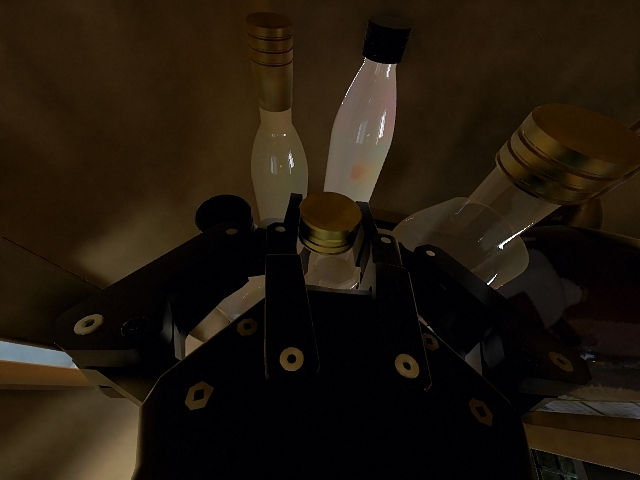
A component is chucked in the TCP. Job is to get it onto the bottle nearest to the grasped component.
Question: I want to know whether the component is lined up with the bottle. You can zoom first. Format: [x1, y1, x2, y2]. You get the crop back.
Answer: [250, 150, 410, 310]
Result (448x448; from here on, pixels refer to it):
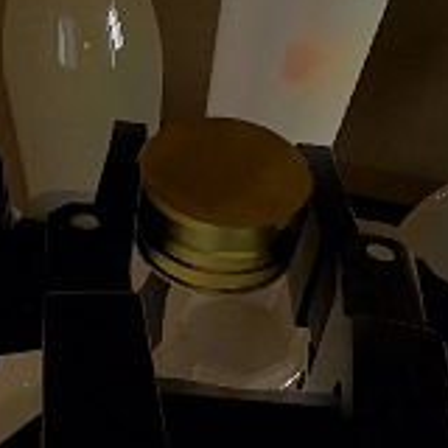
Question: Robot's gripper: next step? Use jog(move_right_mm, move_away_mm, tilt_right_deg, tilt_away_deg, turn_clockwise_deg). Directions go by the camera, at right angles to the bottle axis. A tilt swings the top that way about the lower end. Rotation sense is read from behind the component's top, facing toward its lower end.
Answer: jog(9.8, -13.5, 1, -9, 0)
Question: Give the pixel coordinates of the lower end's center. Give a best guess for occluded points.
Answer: x=214, y=232
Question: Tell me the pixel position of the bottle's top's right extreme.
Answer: x=321, y=333
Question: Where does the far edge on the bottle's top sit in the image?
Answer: x=257, y=250
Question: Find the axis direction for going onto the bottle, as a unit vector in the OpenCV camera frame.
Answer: [-0.09, 0.55, 0.83]
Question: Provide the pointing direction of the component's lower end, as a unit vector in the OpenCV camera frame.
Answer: [-0.11, 0.67, 0.73]
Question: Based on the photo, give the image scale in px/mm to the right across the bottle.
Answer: 4.9
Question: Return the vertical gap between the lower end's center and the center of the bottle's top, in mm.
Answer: 6.5
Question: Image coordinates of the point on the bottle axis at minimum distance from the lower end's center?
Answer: x=248, y=298
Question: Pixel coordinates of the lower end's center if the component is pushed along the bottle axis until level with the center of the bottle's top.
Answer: x=211, y=249
